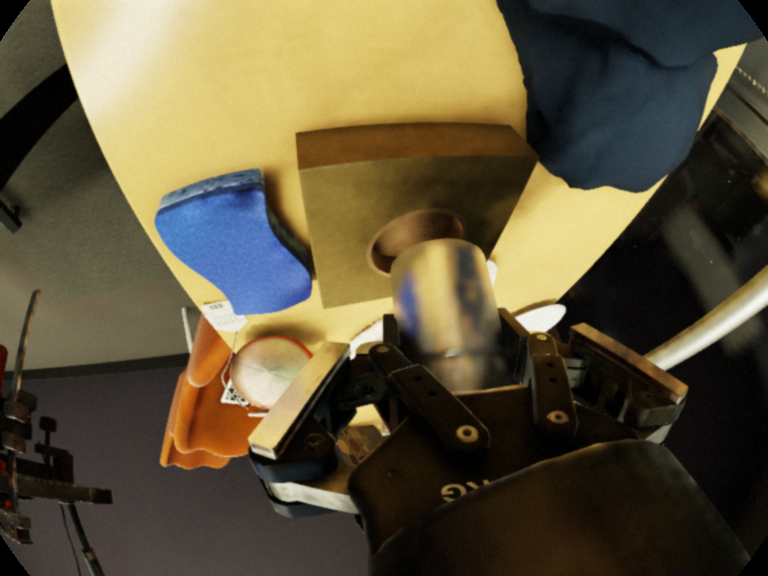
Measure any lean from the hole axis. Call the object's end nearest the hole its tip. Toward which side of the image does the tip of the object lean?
Right

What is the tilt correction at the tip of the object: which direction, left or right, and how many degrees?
Left, 11.5°

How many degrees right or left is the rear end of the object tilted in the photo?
11.5° left.

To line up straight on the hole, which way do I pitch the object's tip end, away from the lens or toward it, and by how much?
Away from the lens, 5.2°

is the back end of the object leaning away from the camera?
yes

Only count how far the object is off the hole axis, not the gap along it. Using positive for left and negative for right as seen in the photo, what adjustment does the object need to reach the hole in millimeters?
+7 mm

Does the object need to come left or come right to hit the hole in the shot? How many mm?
Left, 7 mm
